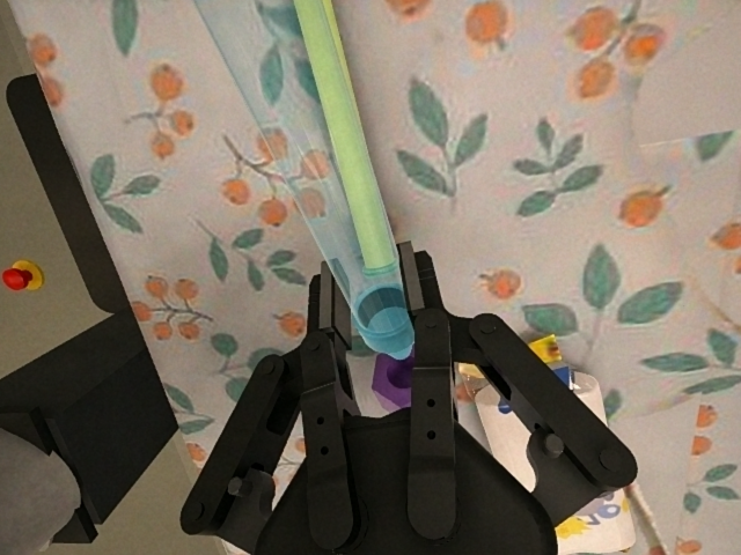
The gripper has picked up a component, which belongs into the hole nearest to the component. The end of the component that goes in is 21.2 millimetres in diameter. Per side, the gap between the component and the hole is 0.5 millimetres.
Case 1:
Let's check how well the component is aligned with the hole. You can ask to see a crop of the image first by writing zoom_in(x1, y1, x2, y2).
zoom_in(280, 230, 480, 430)
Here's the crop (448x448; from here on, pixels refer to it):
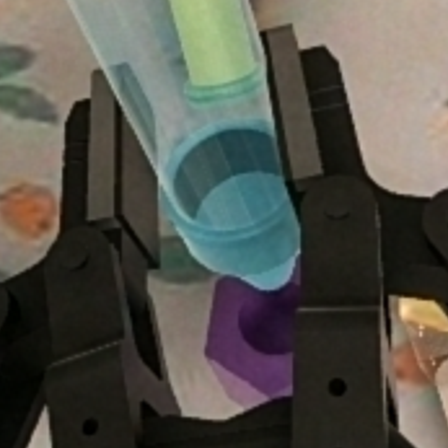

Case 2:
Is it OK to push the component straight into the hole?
No. Move the component 3 mm left. Then guide it straight in.

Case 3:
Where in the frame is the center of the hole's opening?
(277, 317)

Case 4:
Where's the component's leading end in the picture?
(270, 271)

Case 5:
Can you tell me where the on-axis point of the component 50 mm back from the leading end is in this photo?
(223, 153)

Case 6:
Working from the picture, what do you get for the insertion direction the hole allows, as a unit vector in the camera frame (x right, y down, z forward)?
[0.25, 0.66, 0.71]

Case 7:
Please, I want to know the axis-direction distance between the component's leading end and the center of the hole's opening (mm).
22 mm

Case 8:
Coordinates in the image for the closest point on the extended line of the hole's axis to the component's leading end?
(261, 275)

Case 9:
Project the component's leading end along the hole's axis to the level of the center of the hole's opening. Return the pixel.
(286, 313)

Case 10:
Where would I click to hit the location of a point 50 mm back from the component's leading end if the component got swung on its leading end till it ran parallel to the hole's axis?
(225, 151)
